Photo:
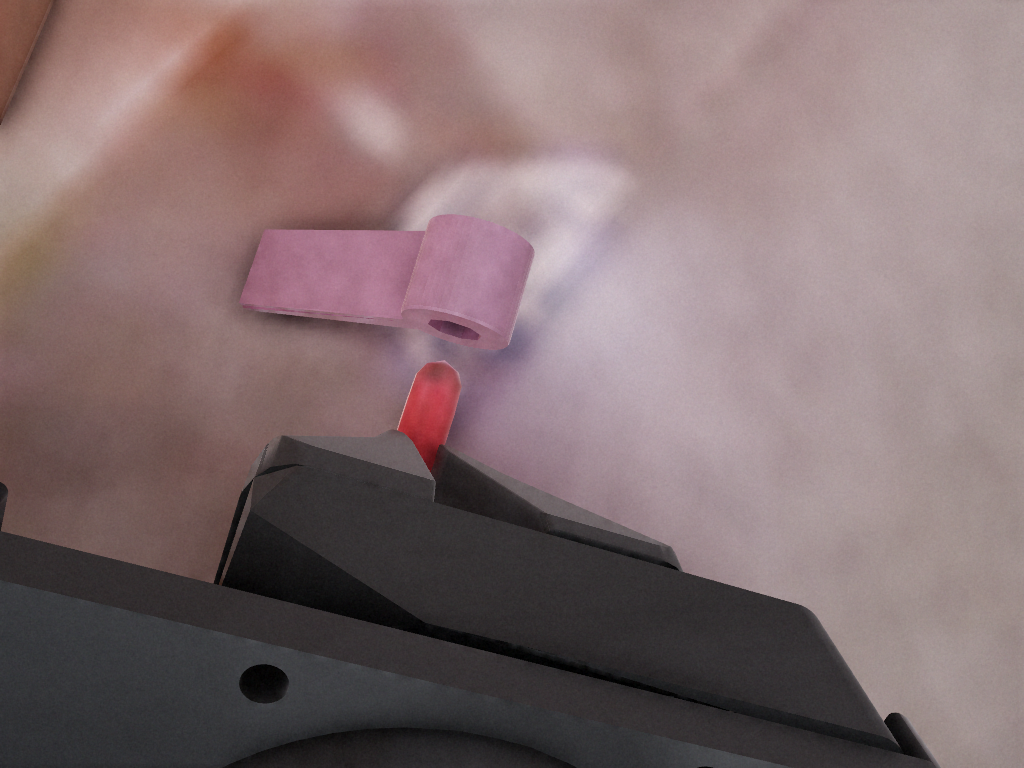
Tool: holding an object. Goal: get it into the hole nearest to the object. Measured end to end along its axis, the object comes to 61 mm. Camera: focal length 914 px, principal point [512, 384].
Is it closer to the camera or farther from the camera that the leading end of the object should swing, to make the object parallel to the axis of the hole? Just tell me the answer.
Farther

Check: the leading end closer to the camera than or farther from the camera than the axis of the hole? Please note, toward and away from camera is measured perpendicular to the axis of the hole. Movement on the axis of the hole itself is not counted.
Farther

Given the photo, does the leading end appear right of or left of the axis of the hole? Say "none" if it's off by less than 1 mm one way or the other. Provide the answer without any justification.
none
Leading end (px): [444, 359]
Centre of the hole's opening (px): [454, 329]
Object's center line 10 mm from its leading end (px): [430, 408]
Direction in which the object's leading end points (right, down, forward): [0.27, -0.96, 0.07]
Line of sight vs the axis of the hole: 76.1°

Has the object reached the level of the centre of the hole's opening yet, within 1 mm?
No
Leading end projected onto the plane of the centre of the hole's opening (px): [452, 334]
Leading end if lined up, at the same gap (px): [446, 356]
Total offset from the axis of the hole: 4.0 mm
